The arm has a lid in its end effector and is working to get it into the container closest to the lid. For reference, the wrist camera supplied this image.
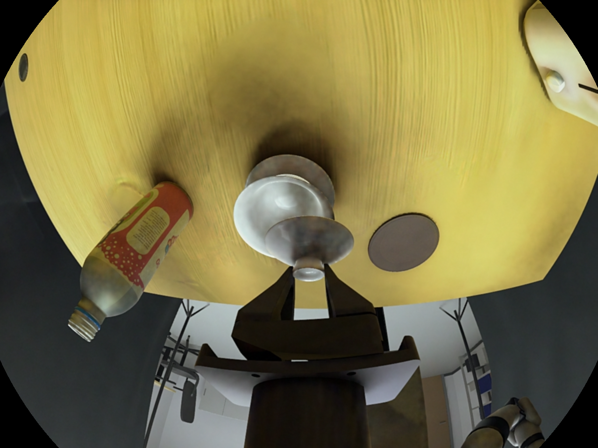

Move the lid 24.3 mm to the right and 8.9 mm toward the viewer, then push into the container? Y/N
No. That move goes the wrong way. Swing the lid's back end 3.9 degrees to the left and 14.4 degrees toward the viewer, pivoting on its leading end. Move the lid 24.3 mm to the left and 8.9 mm toward the viewer. Then push it straight in.
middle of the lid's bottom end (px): x=309, y=244
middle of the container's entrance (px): x=283, y=223
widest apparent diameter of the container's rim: 95 px
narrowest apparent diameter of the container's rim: 76 px
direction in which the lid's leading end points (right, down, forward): [0.04, -0.78, 0.62]
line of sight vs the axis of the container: 37.6 degrees
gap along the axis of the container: 11.4 mm
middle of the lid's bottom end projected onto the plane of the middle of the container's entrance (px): x=309, y=235
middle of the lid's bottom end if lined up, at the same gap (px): x=281, y=231
